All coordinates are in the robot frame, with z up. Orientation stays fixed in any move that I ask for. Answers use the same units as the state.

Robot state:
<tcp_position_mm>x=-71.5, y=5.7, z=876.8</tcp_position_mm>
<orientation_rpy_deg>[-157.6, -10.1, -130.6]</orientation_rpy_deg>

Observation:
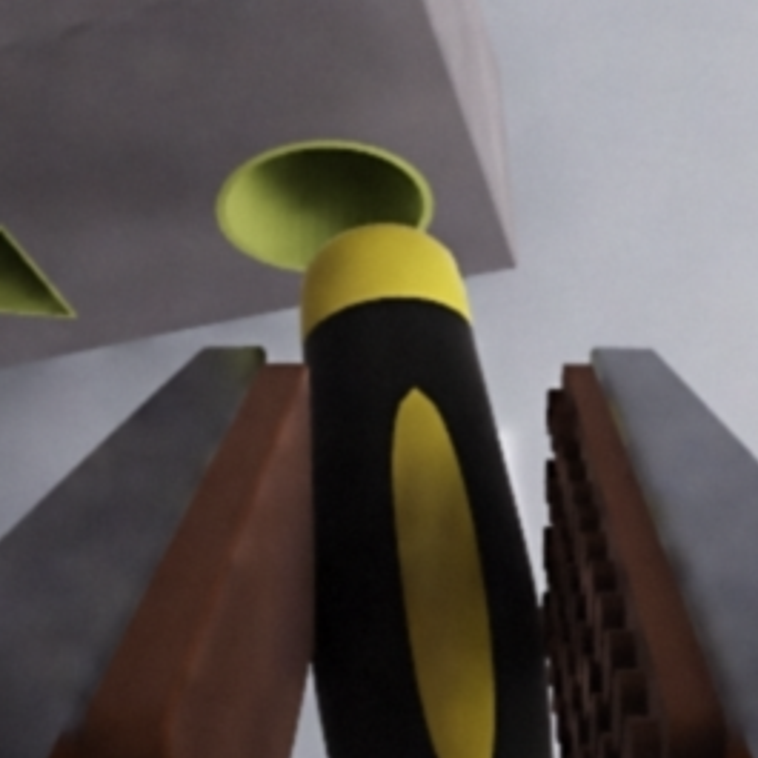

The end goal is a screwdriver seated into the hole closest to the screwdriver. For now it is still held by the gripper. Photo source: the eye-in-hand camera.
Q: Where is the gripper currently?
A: x=-71.5, y=5.7, z=876.8
